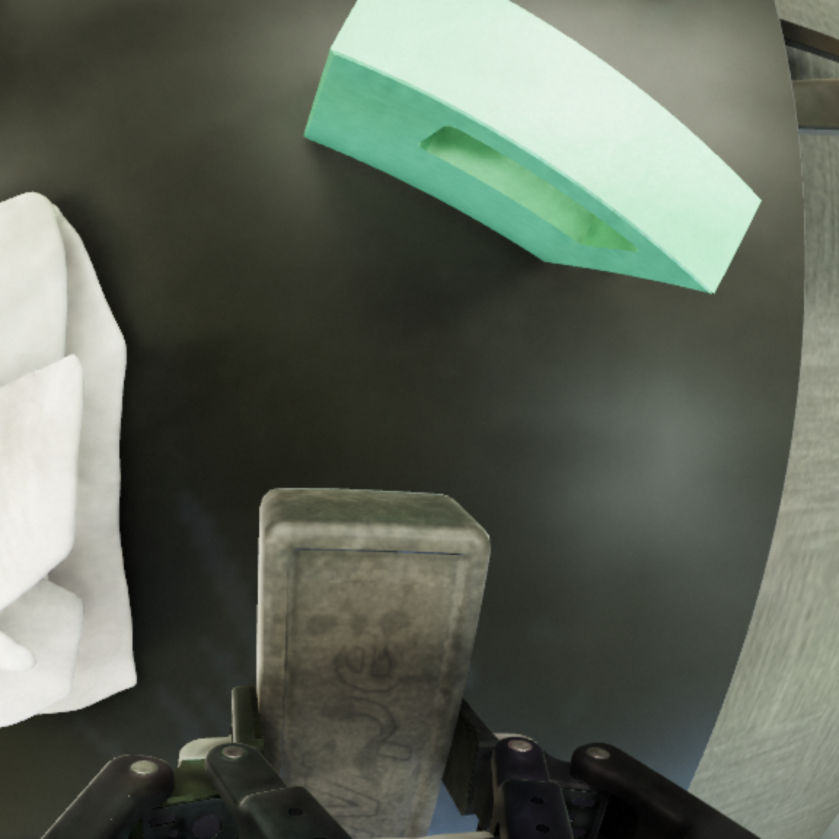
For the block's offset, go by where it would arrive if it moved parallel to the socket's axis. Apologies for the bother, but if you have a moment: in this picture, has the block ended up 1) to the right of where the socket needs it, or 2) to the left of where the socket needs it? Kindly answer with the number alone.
1
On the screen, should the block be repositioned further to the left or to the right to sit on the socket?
It should be repositioned further to the left.
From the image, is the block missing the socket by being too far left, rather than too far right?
No
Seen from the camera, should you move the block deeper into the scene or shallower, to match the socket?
Deeper
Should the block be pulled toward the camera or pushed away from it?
pushed
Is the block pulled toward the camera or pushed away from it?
pulled
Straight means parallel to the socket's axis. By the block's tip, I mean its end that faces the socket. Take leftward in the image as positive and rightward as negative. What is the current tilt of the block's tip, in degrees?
22.4°
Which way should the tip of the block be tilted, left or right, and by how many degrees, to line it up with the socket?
Right, 22.4 degrees
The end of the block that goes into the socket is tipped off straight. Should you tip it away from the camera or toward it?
toward
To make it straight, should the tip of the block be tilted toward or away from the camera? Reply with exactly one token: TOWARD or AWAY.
TOWARD
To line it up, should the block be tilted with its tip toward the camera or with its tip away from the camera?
Tilt it 1.8° with its tip toward the camera.
